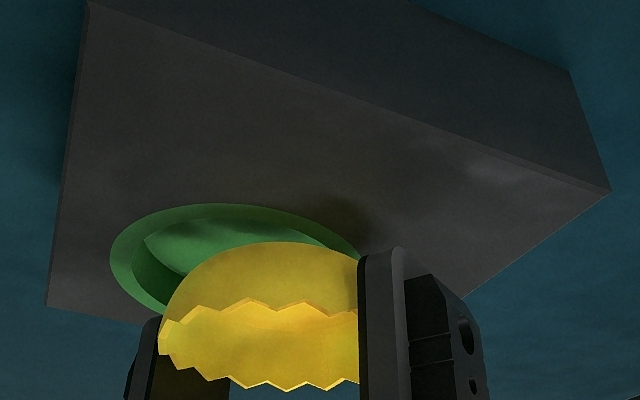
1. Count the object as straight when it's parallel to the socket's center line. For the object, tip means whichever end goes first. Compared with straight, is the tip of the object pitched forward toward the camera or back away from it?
The tip is pitched forward toward the camera.
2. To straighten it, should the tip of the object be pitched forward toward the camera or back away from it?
The tip should be pitched back away from the camera.
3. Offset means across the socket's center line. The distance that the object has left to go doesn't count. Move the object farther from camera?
Yes
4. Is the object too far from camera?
No
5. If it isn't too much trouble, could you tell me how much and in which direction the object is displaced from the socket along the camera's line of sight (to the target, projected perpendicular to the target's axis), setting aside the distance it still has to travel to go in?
16.9 mm toward the camera
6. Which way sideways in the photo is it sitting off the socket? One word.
right
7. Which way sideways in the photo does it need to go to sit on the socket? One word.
left
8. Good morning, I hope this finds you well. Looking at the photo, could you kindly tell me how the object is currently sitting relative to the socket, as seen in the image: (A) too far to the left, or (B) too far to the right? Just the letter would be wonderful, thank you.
B
